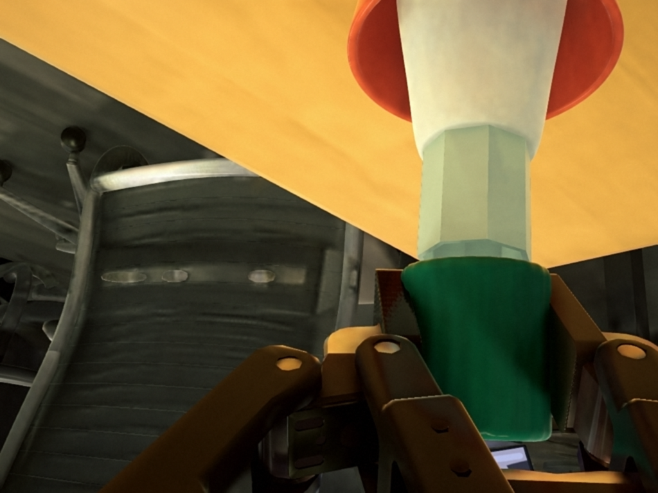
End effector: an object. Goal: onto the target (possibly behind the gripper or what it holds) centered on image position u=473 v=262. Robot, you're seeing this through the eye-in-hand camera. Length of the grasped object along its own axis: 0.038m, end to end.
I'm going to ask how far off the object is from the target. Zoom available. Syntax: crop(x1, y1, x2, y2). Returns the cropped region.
crop(270, 140, 580, 450)
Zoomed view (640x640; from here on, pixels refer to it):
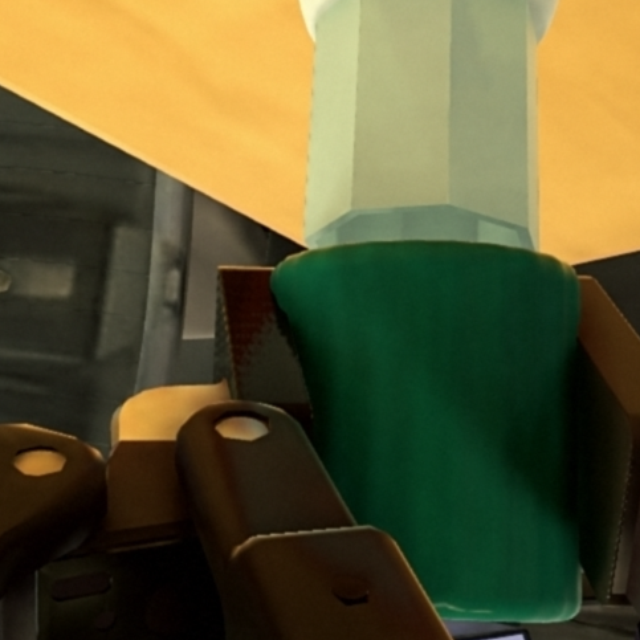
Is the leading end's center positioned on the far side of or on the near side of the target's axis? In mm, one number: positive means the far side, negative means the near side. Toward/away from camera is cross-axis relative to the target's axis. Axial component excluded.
-10.6
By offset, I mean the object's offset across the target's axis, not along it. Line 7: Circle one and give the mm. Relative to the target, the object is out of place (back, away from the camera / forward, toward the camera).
Forward, toward the camera, 10.6 mm
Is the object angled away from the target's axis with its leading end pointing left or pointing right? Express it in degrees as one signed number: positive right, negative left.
-0.9
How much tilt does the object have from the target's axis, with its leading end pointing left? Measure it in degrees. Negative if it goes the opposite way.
+0.9
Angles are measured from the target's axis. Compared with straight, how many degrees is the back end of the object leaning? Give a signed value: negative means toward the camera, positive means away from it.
+11.0°
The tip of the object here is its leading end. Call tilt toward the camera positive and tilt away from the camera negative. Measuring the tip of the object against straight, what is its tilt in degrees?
+11.0°
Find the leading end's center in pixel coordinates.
x=421, y=268
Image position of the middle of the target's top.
x=420, y=253
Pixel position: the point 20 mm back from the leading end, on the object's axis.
x=421, y=443
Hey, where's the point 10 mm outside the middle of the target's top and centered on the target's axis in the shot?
x=419, y=329
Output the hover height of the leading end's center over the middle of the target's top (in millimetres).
6.4
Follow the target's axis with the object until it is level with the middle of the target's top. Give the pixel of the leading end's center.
x=422, y=217
